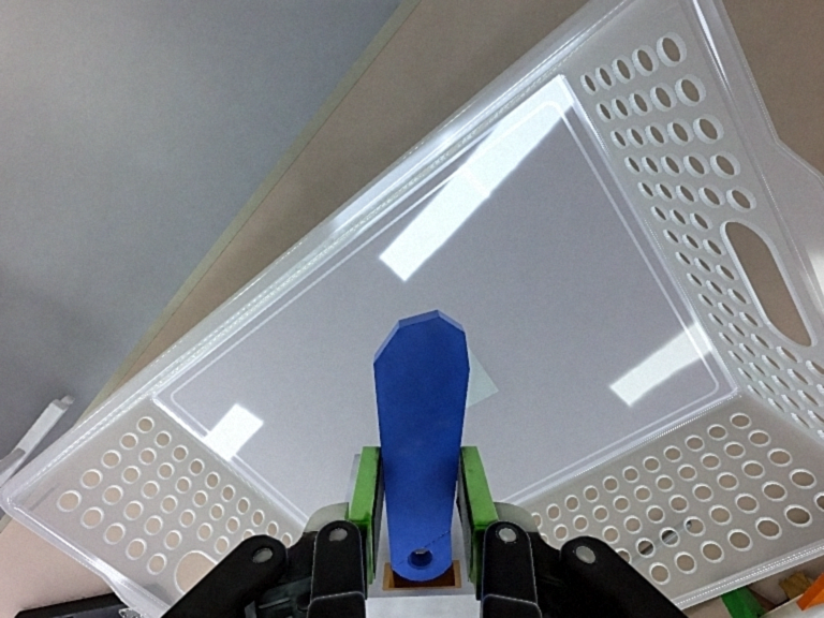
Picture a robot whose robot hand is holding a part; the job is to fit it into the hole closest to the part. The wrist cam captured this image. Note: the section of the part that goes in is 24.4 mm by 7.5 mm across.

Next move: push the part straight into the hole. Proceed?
Not yet. Swing the part's back end 5 deg left and 3 deg towards the camera, pivoting on its leading end. Turn it 4 deg clockwise, as seen from its back end. Then guide it straight in.
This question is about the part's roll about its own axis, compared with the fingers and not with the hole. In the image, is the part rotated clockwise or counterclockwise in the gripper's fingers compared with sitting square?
counterclockwise
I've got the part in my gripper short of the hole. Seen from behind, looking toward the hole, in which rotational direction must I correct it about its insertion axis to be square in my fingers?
Clockwise
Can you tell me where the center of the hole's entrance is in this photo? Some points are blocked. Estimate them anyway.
(421, 574)
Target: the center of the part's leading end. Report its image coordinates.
(420, 573)
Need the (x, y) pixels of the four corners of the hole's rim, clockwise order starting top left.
(390, 564), (453, 562), (455, 586), (388, 588)
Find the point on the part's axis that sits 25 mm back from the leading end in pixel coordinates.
(420, 525)
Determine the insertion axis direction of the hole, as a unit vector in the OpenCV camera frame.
[0.09, 0.92, 0.38]
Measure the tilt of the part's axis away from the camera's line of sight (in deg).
38
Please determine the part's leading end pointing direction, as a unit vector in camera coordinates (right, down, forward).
[0.01, 0.95, 0.32]
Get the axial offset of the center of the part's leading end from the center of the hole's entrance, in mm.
1.7
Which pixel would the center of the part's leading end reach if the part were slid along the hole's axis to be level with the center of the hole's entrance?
(421, 575)
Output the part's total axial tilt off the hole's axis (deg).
6
